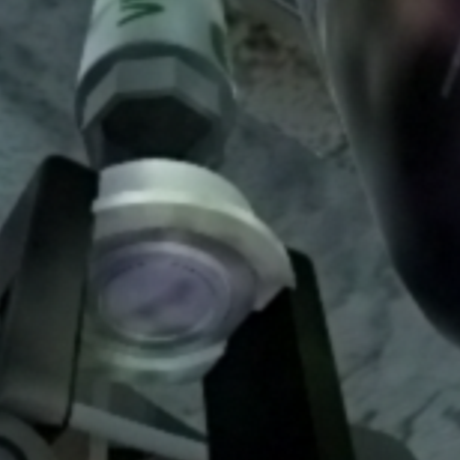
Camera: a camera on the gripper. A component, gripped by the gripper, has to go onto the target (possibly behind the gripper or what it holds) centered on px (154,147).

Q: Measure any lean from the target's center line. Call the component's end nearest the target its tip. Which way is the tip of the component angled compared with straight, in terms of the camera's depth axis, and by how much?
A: Away from the camera, 4°
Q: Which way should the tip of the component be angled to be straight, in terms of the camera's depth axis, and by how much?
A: Toward the camera, 4°
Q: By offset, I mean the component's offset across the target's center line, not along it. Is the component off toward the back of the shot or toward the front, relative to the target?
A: Toward the back
